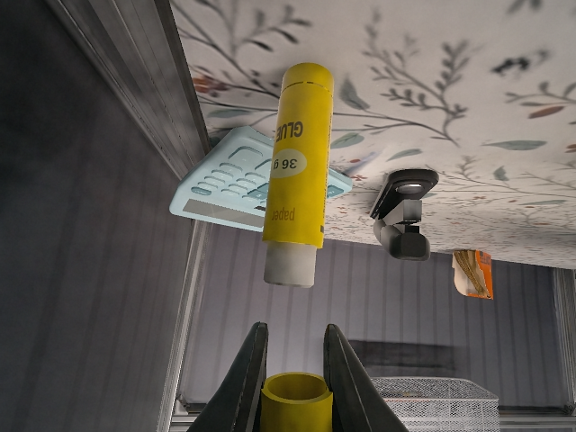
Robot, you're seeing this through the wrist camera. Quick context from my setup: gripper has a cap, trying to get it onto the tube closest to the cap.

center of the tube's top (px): (288, 284)
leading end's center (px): (297, 385)
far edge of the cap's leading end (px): (297, 371)
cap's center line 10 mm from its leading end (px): (297, 418)
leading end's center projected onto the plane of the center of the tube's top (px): (305, 286)
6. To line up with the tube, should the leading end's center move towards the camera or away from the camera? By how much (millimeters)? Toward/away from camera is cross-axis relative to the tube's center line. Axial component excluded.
Unclear from this view: somewhere between 9.0 mm towards and 10.0 mm away. A closer look or another angle would help.
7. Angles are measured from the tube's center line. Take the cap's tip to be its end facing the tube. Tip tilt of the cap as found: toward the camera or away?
As found, the tip is tilted 2° away from the camera.
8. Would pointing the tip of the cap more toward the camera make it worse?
No
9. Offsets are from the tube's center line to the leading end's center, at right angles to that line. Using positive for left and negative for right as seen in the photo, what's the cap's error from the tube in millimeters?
-6.8 mm
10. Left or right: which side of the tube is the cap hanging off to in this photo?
right
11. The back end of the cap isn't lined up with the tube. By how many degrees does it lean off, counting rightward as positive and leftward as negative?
+6°
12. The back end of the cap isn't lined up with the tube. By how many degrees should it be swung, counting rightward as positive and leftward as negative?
-6°
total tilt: 6 degrees
